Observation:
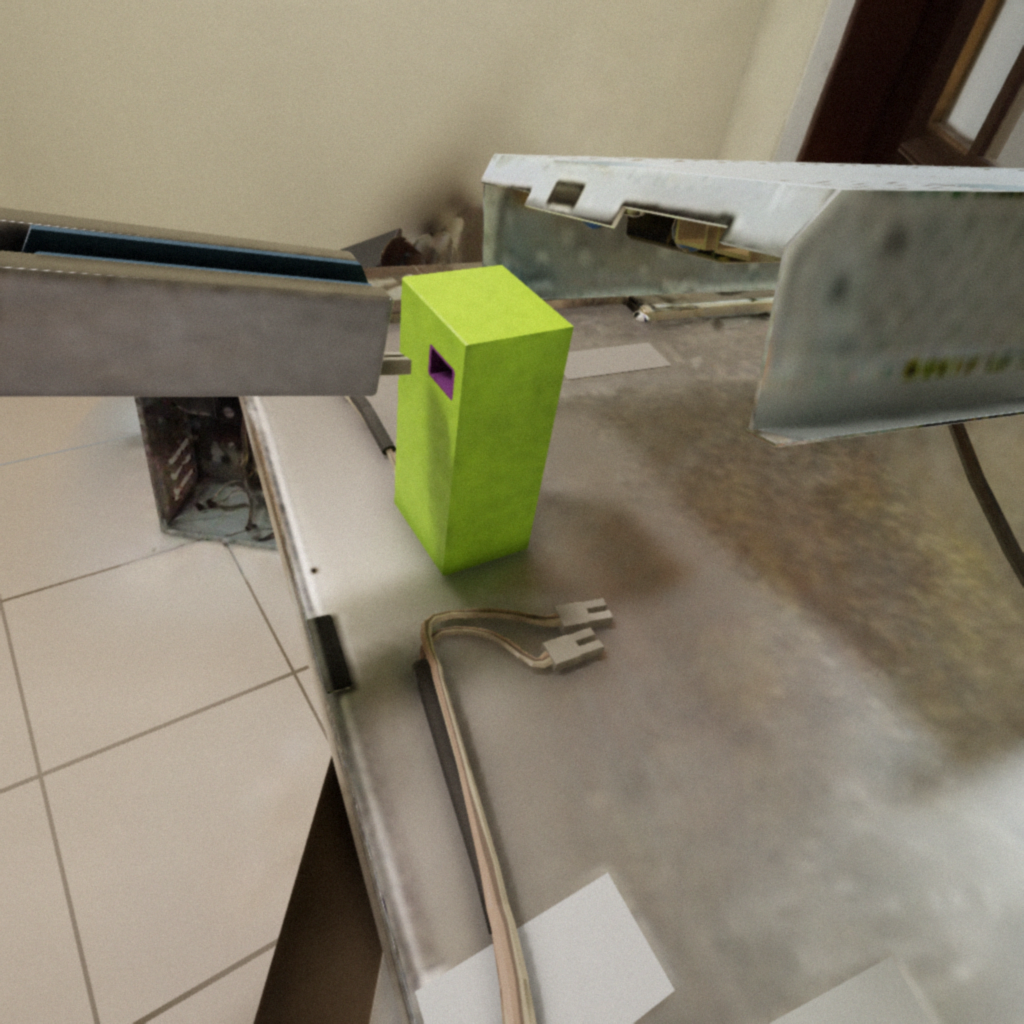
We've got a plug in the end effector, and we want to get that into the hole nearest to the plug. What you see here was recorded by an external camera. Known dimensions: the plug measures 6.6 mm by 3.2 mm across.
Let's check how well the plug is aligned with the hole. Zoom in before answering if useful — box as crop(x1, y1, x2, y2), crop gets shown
crop(360, 290, 480, 410)
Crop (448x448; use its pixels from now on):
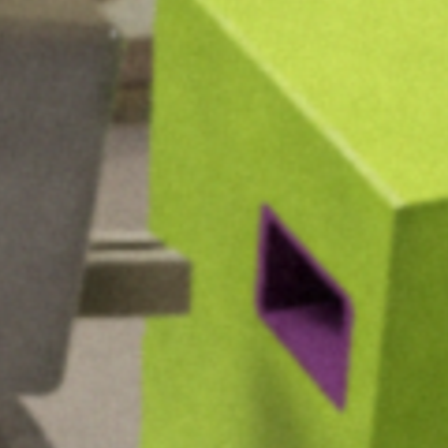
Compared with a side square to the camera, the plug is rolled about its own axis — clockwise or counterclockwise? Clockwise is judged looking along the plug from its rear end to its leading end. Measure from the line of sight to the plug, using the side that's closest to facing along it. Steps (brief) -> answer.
Across its leading end, its midline runs from (169, 302) to (171, 244)
Square to the camera, that would run from (172, 303) to (169, 243)
So it's rolled about 15° clockwise
Answer: Clockwise
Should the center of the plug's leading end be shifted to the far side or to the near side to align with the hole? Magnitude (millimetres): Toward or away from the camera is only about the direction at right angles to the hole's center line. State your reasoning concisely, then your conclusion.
Leading end at (170, 273), hole at (302, 306)
Gap along the axis ≈ 6.6 mm
Pushed straight in, it lands at (279, 254)
Its miss has a component of 12.3 px to the far side
Scale that way ≈ 7.34 px/mm
Offset = 12.3 / 7.34 = 1.7 mm
Answer: 1.7 mm to the near side
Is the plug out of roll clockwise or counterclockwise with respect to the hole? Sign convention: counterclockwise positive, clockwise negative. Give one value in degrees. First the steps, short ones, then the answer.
Across its leading end, its midline runs from (169, 302) to (171, 244)
Matched to the hole, that would run from (166, 299) to (174, 247)
So it's rolled about 16° counterclockwise
Answer: 16
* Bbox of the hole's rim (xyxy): [261, 216, 345, 398]
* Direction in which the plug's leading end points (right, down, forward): [0.87, -0.12, 0.47]
